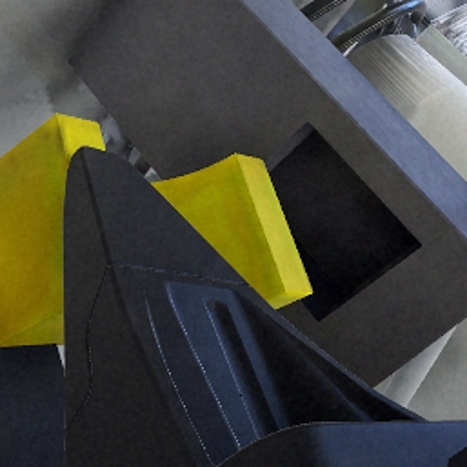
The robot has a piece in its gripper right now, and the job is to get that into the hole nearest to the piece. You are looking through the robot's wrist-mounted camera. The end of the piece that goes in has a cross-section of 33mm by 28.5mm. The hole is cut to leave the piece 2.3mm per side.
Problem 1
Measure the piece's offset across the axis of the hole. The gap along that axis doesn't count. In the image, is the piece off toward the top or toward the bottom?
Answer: Bottom

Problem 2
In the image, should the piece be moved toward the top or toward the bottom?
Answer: Top

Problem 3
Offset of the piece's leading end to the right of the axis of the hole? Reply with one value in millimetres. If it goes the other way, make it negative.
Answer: -12.4

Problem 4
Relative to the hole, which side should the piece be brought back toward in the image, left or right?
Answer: Right

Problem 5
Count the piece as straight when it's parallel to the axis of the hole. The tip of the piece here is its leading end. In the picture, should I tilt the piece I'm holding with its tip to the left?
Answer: Yes

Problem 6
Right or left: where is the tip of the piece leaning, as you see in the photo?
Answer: right

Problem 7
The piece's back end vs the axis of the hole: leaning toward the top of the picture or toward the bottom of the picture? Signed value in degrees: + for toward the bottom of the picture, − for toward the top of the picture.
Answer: -17

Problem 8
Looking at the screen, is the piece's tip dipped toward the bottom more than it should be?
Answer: Yes

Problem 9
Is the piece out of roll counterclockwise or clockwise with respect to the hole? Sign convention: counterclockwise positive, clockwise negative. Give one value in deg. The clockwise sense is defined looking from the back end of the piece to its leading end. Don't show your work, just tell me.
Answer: -11

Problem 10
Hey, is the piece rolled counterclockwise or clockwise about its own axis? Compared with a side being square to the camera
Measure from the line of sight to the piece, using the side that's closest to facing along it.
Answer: counterclockwise

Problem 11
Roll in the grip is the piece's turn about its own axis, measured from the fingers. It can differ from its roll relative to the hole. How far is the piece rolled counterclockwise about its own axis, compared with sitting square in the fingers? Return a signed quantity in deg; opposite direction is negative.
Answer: -10

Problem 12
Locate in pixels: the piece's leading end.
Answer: [239, 248]

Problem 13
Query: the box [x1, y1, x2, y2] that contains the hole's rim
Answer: [221, 117, 421, 327]

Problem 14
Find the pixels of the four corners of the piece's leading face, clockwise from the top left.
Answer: [177, 211], [261, 155], [314, 292], [217, 342]

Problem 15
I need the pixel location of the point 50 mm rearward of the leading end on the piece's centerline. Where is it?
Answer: [73, 234]

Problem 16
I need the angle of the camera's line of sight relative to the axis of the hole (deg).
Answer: 28°

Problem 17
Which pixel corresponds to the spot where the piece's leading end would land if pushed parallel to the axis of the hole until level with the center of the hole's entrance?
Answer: [266, 231]

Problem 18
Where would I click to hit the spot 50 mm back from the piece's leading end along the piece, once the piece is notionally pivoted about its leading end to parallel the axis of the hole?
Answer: [106, 333]
